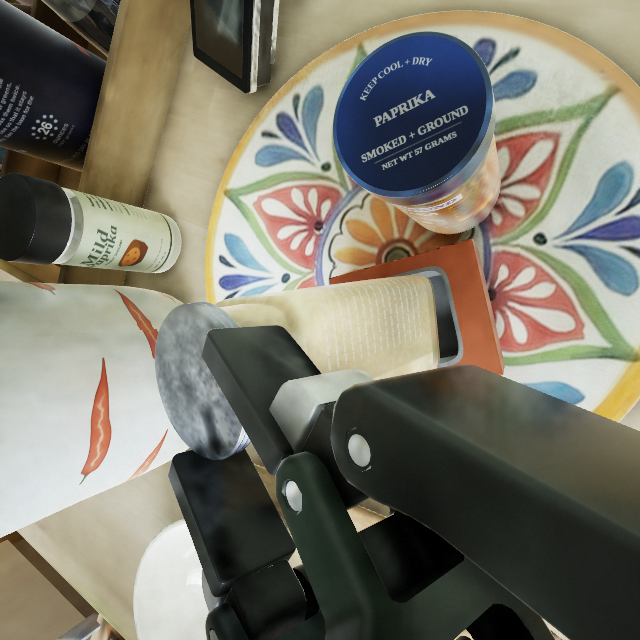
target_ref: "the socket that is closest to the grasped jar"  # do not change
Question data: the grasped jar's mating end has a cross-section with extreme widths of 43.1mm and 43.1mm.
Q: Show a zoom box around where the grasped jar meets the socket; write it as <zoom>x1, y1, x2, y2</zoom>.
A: <zoom>120, 120, 490, 490</zoom>
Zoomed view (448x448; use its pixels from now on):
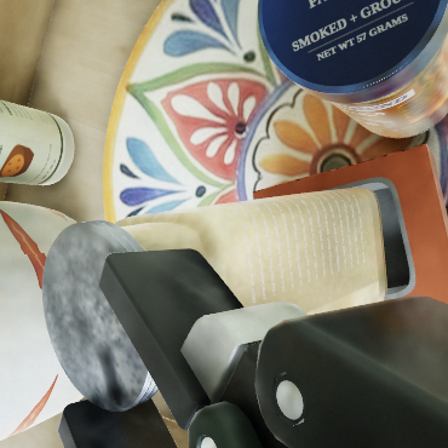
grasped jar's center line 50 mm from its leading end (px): (246, 272)
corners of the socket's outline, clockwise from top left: (283, 205), (389, 177), (414, 290), (305, 308)
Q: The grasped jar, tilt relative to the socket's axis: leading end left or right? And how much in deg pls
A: right, 16°
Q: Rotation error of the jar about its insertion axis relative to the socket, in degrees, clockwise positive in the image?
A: +9
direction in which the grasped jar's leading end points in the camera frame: [0.65, -0.14, 0.75]
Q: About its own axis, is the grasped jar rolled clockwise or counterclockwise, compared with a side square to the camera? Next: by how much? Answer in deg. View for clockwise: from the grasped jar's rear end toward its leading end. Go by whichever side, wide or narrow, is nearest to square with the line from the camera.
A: clockwise, 13°
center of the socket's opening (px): (345, 245)
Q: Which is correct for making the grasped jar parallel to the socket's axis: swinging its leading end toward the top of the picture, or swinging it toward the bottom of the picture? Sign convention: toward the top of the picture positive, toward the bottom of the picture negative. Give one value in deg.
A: -7
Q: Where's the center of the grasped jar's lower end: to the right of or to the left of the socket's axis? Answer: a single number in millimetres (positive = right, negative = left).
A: -0.4
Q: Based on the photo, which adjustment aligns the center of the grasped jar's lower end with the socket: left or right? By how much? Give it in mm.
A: right, 0.4 mm
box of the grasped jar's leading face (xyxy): [280, 185, 391, 306]
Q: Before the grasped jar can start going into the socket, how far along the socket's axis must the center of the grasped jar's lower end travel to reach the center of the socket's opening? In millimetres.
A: Unclear when looking along the axis: roughly 6 to 28 mm. A look from the side would settle it.
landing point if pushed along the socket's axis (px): (344, 245)
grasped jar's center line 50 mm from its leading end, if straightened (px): (287, 254)
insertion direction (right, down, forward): [0.42, -0.03, 0.91]
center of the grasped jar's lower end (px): (332, 247)
